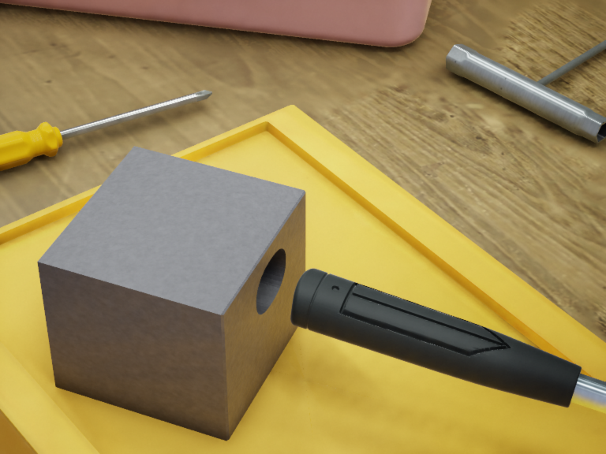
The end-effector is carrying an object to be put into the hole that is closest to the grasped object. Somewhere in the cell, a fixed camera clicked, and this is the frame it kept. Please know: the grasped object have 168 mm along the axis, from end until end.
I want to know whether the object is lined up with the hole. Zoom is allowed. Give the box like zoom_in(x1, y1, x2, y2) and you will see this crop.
zoom_in(140, 70, 490, 420)
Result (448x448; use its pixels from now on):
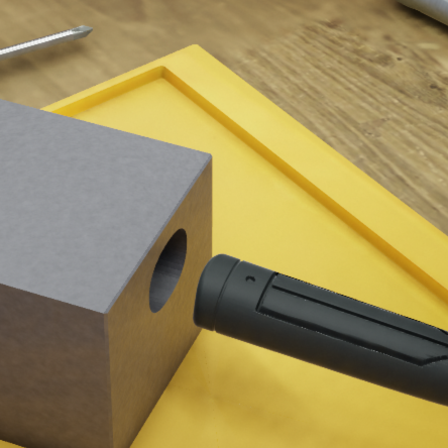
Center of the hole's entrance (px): (168, 270)
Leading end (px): (201, 286)
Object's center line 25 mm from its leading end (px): (306, 322)
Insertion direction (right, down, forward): [-0.92, -0.25, 0.30]
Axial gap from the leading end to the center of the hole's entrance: 8.7 mm
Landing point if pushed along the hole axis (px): (165, 276)

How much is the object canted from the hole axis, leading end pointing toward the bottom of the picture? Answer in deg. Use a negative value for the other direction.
-3

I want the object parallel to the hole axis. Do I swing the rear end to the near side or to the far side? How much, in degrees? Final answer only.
Near side, 6°

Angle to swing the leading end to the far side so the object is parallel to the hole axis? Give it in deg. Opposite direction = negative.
6

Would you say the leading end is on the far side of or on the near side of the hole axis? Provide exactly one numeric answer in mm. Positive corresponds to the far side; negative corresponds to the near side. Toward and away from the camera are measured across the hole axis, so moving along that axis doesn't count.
-0.6

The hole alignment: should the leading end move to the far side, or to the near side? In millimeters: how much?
Far side, 0.6 mm
